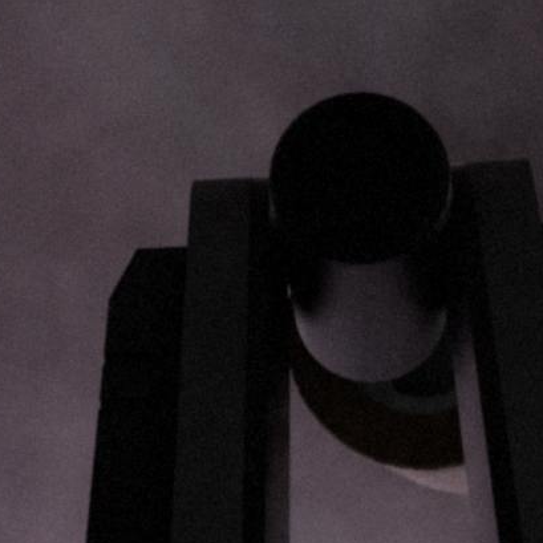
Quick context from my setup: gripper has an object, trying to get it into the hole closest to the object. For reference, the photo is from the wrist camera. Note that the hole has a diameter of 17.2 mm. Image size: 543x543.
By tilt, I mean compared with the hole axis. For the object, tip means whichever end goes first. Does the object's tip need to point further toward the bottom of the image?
No

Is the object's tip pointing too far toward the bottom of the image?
Yes

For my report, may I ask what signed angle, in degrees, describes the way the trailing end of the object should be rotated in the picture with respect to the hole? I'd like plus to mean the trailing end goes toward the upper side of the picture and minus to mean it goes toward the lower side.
-2°

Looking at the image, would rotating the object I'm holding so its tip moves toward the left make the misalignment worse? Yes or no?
Yes

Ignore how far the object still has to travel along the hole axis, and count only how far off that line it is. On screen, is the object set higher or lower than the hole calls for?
lower

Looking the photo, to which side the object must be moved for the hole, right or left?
Right
